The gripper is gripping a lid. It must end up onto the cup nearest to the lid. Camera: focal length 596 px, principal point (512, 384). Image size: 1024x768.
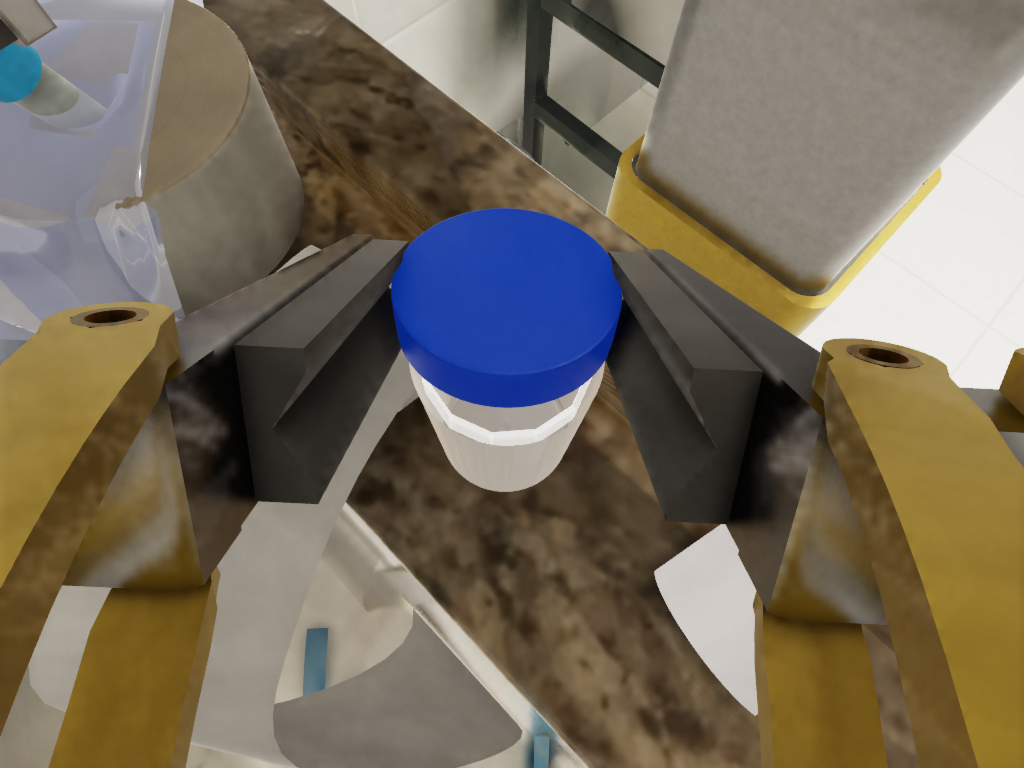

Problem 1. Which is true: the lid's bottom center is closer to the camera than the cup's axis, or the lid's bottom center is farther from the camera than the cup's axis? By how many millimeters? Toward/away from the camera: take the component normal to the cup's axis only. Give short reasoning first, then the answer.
Bottom at (506, 316), cup at (507, 355)
Gap along the axis ≈ 11.8 mm
Pushed straight on, it lands at (505, 341)
Its miss has a component of 13.4 px farther from the camera
Scale that way ≈ 3.96 px/mm
Offset = 13.4 / 3.96 = 3.4 mm
Final answer: farther, 3.4 mm
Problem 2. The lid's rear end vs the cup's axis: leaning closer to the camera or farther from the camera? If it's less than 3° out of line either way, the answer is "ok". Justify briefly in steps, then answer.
Bottom at (506, 316)
10 mm back along its center line: (507, 282)
If it were straight, that would be at (506, 291)
The difference has a component of 9.5 px farther from the camera
At about 4.4 px/mm, that's 9.5 / 4.4 = 2.2 mm
Its rear end leans asin(2.2 / 10) = 13° that way, so its bottom points closer to the camera
Final answer: farther
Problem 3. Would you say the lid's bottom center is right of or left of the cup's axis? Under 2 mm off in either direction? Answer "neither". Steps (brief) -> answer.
Bottom at (506, 316), cup at (507, 355)
Gap along the axis ≈ 11.8 mm
Pushed straight on, it lands at (505, 341)
Its miss has a component of 2.1 px left
Scale that way ≈ 4.4 px/mm
Offset = 2.1 / 4.4 = 0.5 mm
Final answer: neither
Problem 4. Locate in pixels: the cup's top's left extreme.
(419, 352)
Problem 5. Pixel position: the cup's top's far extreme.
(509, 280)
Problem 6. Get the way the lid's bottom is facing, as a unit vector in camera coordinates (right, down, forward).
[-0.04, 0.57, 0.82]
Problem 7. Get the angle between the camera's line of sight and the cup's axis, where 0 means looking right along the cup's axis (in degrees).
25°
